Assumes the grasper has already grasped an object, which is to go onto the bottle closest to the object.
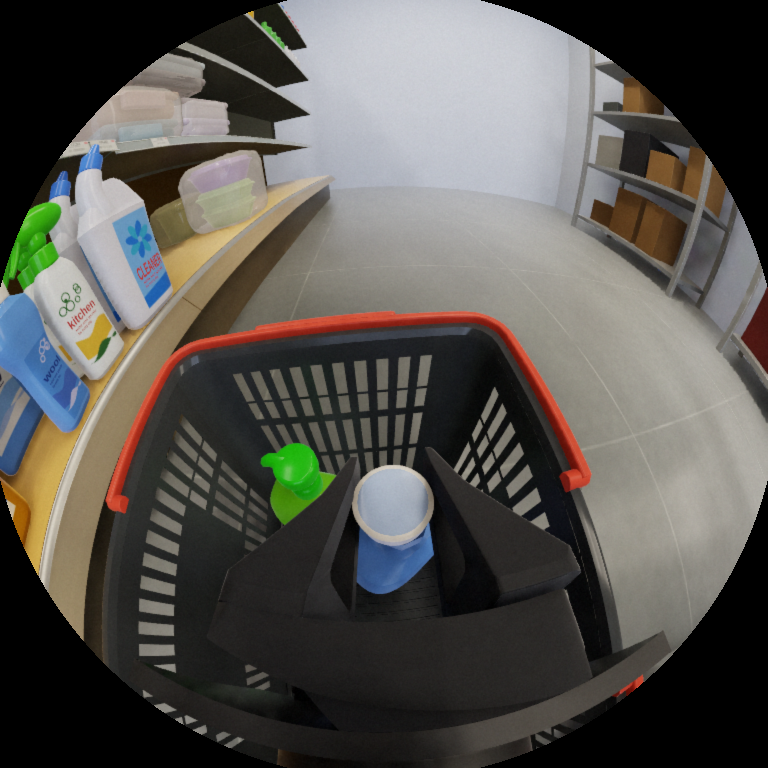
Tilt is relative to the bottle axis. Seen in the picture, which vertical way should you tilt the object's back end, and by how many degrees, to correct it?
Up, 5°
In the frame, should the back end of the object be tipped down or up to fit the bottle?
up
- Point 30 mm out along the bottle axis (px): [405, 496]
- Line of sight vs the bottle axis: 15°
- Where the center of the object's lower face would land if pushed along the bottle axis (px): [393, 514]
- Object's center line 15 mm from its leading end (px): [393, 505]
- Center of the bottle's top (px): [402, 518]
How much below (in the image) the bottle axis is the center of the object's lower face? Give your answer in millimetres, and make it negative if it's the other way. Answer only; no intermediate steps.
-2
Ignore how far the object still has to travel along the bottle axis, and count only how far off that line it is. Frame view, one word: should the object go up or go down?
down
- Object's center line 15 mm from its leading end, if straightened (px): [393, 502]
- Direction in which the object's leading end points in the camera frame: [0.04, 0.62, 0.79]
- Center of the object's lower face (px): [393, 512]
